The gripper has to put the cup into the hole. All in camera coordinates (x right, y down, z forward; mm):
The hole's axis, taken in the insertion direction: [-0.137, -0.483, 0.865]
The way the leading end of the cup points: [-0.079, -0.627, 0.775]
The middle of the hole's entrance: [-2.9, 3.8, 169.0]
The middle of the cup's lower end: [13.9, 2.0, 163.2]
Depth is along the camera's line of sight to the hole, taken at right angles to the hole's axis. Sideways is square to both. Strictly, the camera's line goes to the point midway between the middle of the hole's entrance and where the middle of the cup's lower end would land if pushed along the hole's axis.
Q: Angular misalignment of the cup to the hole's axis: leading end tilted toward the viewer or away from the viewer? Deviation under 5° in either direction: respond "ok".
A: Toward
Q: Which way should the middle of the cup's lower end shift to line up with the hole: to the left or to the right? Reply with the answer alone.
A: Left
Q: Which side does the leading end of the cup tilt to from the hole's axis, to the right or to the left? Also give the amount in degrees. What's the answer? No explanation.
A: 5.9° right
